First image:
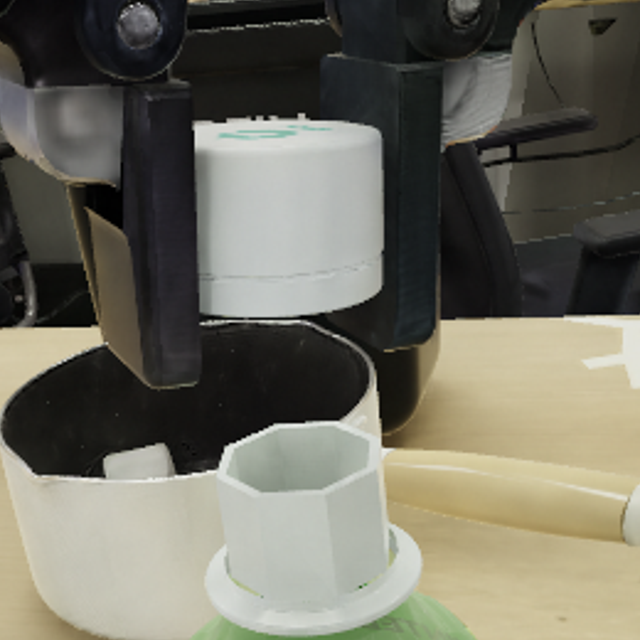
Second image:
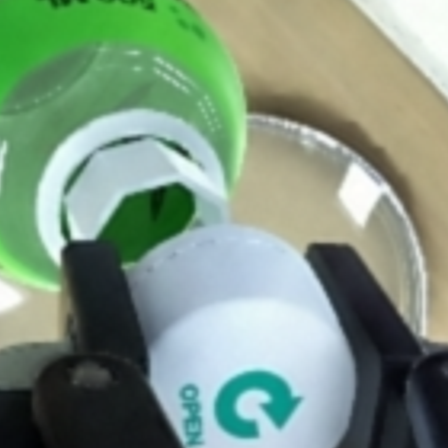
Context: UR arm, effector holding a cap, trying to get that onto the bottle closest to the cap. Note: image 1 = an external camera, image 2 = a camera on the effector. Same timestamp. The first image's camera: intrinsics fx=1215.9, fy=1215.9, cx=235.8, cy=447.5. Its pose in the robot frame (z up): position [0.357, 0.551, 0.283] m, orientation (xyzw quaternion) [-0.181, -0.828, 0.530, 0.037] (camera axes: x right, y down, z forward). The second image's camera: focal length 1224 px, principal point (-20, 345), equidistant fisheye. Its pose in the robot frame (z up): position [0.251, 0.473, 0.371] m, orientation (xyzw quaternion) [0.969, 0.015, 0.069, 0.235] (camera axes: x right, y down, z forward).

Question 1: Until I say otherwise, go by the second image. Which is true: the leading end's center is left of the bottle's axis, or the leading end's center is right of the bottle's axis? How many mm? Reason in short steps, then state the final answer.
Leading end at (216, 323), bottle at (162, 248)
Gap along the axis ≈ 25.5 mm
Pushed straight on, it lands at (167, 249)
Its miss has a component of 5.3 px right
Scale that way ≈ 6.27 px/mm
Offset = 5.3 / 6.27 = 0.8 mm
Final answer: Right, 0.8 mm
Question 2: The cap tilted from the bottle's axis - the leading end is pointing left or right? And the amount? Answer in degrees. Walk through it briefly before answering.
Leading end at (216, 323)
20 mm back along its center line: (243, 403)
If it were straight, that would be at (264, 396)
The difference has a component of 19.0 px left
At about 7.73 px/mm, that's 19.0 / 7.73 = 2.5 mm
Its rear end leans asin(2.5 / 20) = 7° that way, so its leading end points right
Final answer: Right, 7 degrees
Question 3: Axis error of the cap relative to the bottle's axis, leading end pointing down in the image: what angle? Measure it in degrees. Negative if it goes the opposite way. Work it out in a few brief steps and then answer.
Leading end at (216, 323)
20 mm back along its center line: (243, 403)
If it were straight, that would be at (264, 396)
The difference has a component of 6.7 px down in the image
At about 7.19 px/mm, that's 6.7 / 7.19 = 0.9 mm
Its rear end leans asin(0.9 / 20) = 3° that way, so its leading end points up in the image
Final answer: -3
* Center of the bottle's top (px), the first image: (297, 457)
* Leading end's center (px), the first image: (270, 289)
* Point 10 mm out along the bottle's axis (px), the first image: (290, 393)
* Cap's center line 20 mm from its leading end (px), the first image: (266, 137)
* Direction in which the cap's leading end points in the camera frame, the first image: [0.04, 0.93, 0.36]
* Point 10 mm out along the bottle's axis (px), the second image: (180, 274)
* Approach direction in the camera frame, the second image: [-0.13, -0.46, 0.88]
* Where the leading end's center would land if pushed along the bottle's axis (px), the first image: (291, 458)
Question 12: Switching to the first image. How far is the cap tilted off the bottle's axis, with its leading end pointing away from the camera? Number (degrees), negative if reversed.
-5
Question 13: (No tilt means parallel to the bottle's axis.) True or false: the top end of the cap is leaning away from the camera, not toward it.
True
